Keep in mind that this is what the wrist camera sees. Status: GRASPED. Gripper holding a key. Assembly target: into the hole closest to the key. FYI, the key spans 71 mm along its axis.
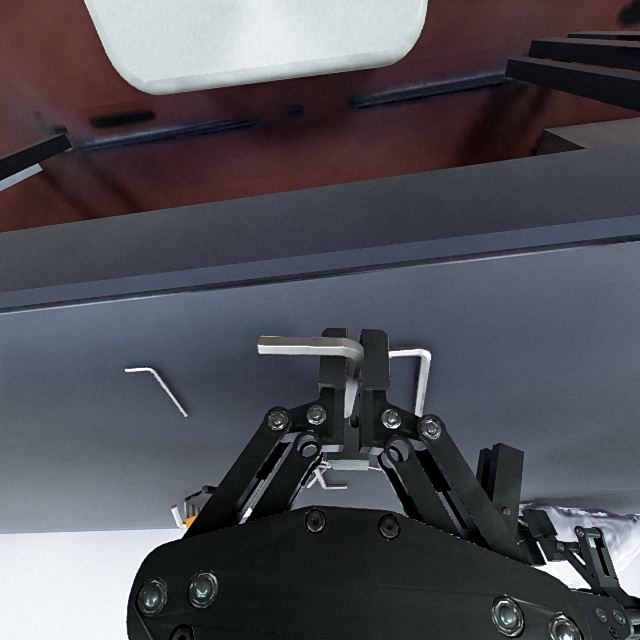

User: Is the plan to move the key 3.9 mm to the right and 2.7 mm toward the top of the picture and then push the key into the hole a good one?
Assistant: Not yet. Swing the key's tail end 5 degrees to the left, pivoting on its leading end. Then make that move, and guide it straight in.
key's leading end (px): (345, 412)
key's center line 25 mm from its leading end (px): (348, 395)
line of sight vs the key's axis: 15 degrees
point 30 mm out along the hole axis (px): (354, 405)
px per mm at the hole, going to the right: 1.9
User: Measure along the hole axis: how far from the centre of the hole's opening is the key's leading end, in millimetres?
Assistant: Hard to tell from nearly end-on: about 15 to 34 mm. A side view would settle it.
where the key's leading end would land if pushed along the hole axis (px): (348, 427)
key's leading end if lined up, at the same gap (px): (354, 406)
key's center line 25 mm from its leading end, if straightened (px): (342, 395)
